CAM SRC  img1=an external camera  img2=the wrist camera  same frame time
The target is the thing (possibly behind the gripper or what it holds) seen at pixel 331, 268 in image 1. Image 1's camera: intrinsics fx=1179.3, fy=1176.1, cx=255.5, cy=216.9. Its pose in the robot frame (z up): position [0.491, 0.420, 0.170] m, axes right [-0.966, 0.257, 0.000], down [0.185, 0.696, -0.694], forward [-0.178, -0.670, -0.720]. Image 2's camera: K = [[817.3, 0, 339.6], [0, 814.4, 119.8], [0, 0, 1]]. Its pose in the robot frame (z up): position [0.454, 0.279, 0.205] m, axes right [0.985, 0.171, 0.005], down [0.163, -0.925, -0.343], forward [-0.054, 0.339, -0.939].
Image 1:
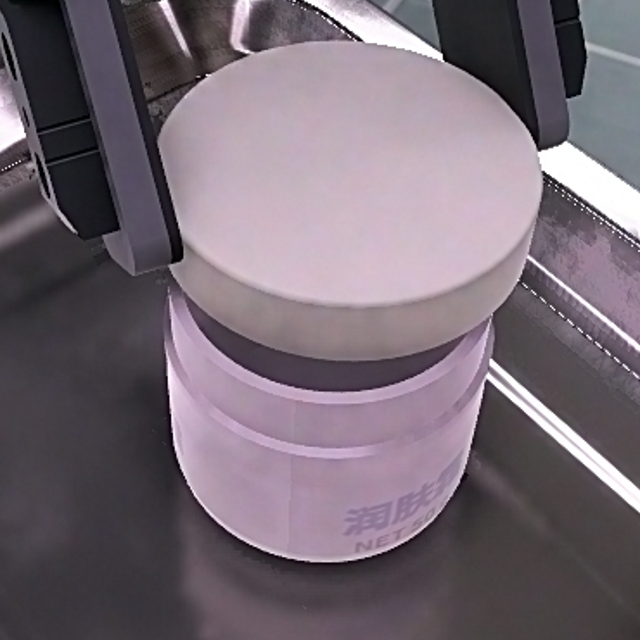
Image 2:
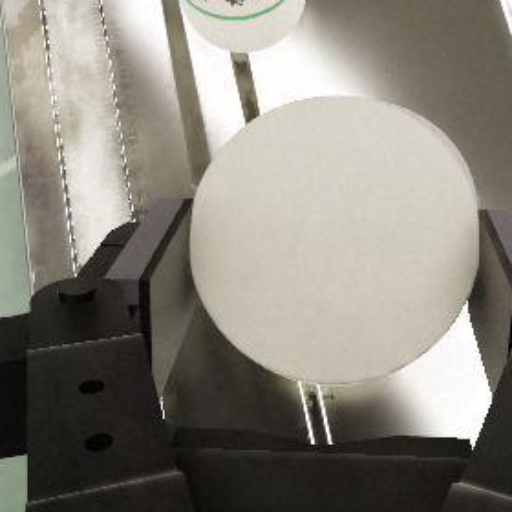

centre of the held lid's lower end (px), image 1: (342, 215)
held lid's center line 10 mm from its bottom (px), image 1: (346, 163)
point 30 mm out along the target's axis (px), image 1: (342, 103)
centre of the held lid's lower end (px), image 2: (334, 242)
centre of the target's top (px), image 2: (363, 206)
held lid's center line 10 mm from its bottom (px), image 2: (334, 232)
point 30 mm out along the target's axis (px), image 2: (369, 161)
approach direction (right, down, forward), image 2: [-0.01, 0.34, 0.94]
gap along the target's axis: 1.2 mm
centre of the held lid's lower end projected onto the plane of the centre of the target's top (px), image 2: (334, 244)
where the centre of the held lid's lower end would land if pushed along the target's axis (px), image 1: (342, 221)
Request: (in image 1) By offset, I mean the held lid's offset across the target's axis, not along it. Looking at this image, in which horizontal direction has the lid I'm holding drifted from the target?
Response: To the right.
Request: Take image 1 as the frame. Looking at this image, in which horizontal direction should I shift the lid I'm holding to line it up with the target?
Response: To the left.
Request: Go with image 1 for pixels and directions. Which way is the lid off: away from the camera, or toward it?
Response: away
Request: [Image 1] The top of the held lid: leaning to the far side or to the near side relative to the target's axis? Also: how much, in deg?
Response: far side, 1 degree
